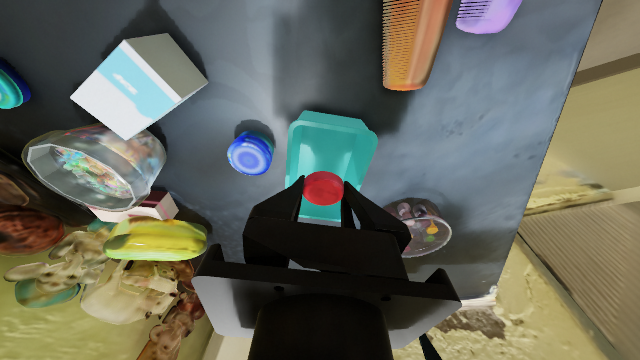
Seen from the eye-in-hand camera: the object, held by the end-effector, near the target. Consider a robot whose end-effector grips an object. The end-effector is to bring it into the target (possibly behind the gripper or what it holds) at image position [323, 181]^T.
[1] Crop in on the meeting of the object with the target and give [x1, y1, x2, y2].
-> [250, 80, 420, 250]
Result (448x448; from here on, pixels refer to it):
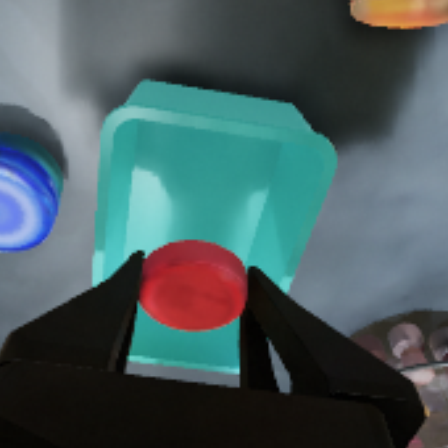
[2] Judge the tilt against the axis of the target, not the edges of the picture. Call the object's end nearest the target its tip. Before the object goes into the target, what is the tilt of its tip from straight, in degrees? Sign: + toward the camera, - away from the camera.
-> +6°
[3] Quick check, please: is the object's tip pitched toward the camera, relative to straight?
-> Yes
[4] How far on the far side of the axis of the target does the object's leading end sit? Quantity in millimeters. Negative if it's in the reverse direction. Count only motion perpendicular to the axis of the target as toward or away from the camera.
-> -1
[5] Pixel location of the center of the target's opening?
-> [194, 267]
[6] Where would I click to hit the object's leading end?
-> [193, 277]
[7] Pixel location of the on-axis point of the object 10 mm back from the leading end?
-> [192, 300]
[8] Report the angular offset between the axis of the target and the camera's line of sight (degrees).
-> 41 deg
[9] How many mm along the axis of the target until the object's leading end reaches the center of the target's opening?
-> 6 mm
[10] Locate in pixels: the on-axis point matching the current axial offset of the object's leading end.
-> [193, 278]
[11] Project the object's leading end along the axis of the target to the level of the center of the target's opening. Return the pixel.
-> [193, 266]
